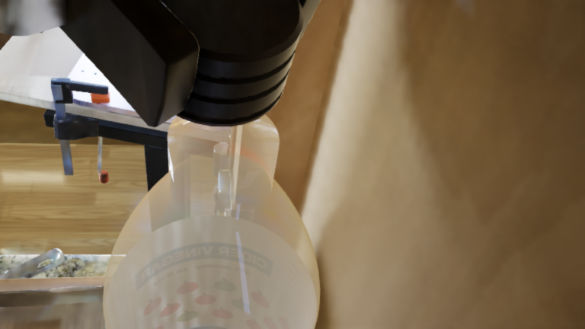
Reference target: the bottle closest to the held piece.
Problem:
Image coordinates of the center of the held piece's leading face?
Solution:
(214, 71)

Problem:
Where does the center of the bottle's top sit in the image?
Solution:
(224, 136)

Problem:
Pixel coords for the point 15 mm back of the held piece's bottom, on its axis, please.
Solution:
(223, 16)

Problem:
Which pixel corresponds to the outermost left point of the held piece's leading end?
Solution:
(141, 62)

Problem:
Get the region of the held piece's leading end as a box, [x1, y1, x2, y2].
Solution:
[141, 22, 283, 127]

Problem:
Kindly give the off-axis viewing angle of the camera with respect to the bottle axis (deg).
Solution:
44°

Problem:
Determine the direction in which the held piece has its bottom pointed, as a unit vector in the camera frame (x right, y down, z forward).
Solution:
[-0.22, 0.57, 0.79]

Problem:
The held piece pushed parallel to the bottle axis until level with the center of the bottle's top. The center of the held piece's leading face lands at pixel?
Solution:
(212, 123)

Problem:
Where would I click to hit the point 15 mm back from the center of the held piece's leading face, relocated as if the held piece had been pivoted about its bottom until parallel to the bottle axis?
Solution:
(217, 9)

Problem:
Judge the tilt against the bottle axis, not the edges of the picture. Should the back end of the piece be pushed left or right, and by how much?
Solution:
Left, 5°

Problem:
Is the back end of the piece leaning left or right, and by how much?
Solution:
Right, 5°

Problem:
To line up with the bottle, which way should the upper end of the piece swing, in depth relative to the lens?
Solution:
Away from the lens

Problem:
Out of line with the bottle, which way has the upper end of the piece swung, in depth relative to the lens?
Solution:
Toward the lens

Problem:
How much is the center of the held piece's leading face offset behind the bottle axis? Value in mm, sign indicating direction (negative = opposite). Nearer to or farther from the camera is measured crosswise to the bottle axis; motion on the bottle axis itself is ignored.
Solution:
4

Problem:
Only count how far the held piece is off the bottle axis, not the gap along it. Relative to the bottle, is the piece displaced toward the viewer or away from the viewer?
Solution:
Away from the viewer
